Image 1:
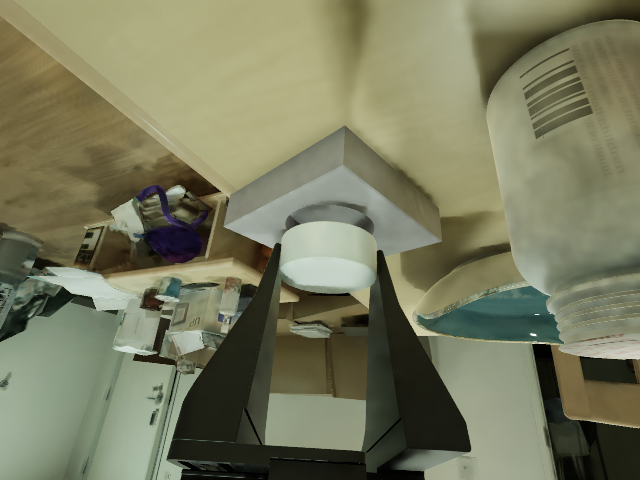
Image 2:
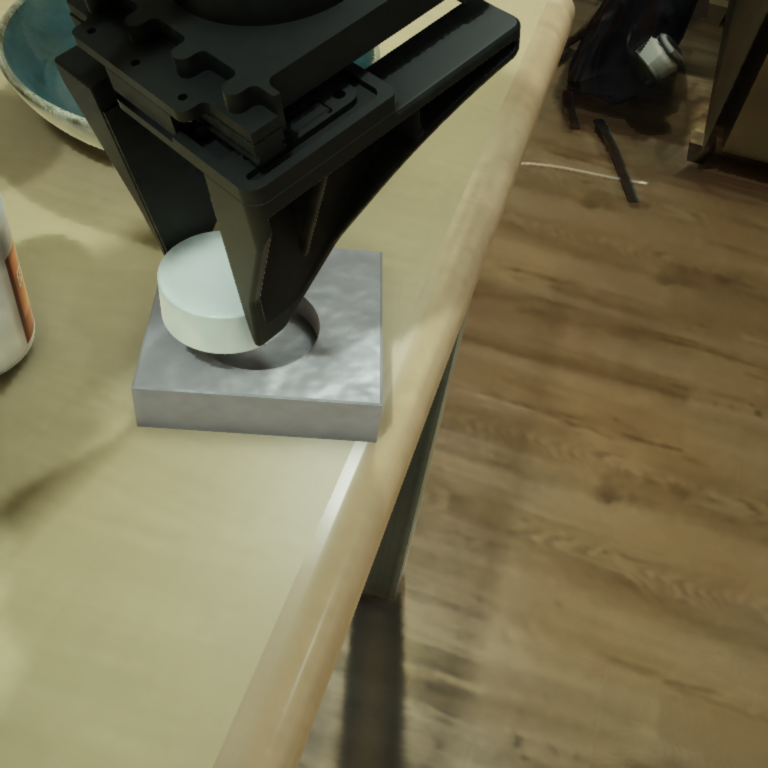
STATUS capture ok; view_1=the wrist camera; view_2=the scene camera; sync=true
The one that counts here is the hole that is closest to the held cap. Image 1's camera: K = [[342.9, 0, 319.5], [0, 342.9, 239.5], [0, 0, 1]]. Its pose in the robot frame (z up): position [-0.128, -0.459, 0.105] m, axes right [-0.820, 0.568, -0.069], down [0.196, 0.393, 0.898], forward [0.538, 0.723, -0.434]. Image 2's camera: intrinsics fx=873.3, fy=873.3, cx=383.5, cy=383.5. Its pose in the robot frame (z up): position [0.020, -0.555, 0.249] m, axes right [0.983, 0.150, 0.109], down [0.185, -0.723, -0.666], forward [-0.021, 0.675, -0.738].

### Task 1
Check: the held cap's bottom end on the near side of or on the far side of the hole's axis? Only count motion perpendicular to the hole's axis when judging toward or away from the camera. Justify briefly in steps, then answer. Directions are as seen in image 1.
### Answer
Image 1: leading end at (328, 244), hole at (329, 228)
Image 2: leading end at (227, 308), hole at (256, 323)
Let g be the gap along the axis, d the offset away from image 1's camera, and s the offset to the right in image 1
s ≈ 0.1 mm
In image 1 it looks 7.6 mm out along the axis: 0.89 g + 0.47 d = 7.6
In image 2 it looks -10.1 mm across the axis (right is positive): 0.76 d - 0.65 s = -10.1
Solving: g = 15.5 mm, d = -13.2 mm
Answer: near side
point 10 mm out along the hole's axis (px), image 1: (328, 245)
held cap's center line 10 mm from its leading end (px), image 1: (327, 264)
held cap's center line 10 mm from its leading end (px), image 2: (225, 286)
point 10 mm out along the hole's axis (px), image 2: (256, 303)
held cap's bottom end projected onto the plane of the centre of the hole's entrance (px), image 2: (228, 339)
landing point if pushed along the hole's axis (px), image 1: (330, 215)
